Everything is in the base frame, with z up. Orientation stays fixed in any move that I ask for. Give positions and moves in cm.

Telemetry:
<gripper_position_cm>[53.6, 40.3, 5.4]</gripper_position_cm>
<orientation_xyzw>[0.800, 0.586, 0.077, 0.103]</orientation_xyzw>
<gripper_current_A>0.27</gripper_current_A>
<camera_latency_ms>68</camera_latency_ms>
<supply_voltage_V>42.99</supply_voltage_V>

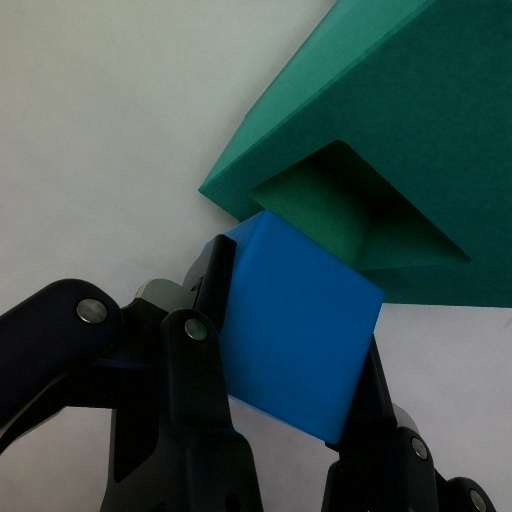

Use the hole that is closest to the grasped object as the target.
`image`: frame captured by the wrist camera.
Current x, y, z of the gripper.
[53.6, 40.3, 5.4]
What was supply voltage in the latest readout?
42.99 V
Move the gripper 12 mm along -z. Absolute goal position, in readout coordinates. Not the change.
[53.6, 40.3, 4.2]
